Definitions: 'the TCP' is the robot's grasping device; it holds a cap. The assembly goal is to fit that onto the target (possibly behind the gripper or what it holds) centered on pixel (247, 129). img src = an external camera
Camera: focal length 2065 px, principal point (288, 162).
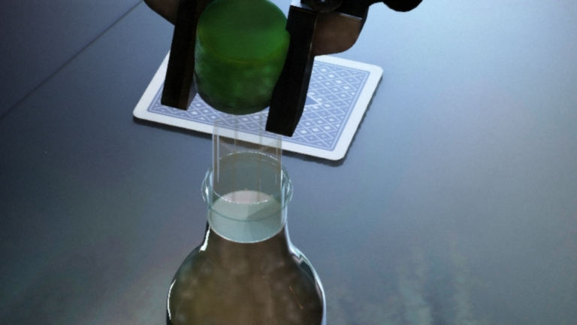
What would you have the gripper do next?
Tilt the cap's tail end 4° to the left and 15° further from the camera, pivoting on its lower end. Move the cap 2.6 mm to the right and 4.1 mm nearer to the camera. Then push it straight on.
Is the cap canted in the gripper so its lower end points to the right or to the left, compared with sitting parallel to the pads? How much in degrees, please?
left, 1°
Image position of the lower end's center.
(238, 78)
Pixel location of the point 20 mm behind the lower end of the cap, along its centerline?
(243, 34)
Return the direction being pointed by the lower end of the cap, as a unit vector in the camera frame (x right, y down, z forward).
[-0.09, 0.56, 0.82]
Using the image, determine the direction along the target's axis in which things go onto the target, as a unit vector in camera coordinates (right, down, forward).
[-0.01, 0.76, 0.65]
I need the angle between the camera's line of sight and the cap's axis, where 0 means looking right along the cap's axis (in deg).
37°
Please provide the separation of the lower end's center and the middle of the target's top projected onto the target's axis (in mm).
14.8 mm
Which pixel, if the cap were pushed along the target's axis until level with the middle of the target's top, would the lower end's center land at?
(238, 120)
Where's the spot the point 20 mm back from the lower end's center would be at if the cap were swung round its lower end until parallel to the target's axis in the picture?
(237, 20)
